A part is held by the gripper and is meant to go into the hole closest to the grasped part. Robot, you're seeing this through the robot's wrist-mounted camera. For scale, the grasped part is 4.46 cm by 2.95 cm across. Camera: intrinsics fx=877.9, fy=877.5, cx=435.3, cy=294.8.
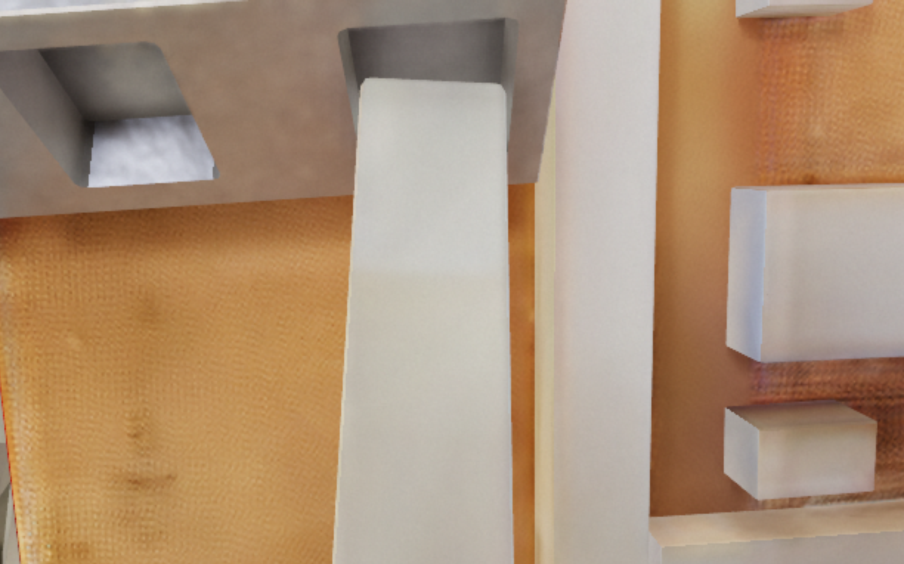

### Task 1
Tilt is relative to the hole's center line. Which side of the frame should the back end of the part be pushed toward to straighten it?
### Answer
Right
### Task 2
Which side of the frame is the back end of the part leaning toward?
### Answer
Left
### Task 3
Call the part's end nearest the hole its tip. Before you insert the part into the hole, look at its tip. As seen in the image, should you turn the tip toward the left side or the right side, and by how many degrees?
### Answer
The left side, 4 degrees
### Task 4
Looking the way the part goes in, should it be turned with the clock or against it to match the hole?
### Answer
Against it
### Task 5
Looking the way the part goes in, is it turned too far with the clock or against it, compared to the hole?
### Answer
With it
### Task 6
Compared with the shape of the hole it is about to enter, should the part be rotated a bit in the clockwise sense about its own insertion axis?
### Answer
No
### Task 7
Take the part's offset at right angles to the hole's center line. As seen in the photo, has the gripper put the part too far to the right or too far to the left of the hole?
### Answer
It has put it too far to the left.
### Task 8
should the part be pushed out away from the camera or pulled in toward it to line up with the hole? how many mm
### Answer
pulled in toward the camera, 10.3 mm
